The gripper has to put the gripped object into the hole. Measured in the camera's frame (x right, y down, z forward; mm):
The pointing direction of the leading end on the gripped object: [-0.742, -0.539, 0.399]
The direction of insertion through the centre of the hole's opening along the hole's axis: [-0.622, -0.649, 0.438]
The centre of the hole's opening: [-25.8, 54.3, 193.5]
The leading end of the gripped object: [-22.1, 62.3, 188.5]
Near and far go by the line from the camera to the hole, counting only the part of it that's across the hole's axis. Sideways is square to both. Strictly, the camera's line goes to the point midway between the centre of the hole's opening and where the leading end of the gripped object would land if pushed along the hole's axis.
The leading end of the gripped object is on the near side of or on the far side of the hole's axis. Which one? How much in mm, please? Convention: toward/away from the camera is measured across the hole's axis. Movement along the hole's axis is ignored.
0.0 mm
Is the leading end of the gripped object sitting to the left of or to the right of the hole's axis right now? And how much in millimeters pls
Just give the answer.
Left, 3.0 mm
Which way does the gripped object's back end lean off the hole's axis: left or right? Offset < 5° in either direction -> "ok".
Right
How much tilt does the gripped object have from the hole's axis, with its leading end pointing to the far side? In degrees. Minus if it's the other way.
1
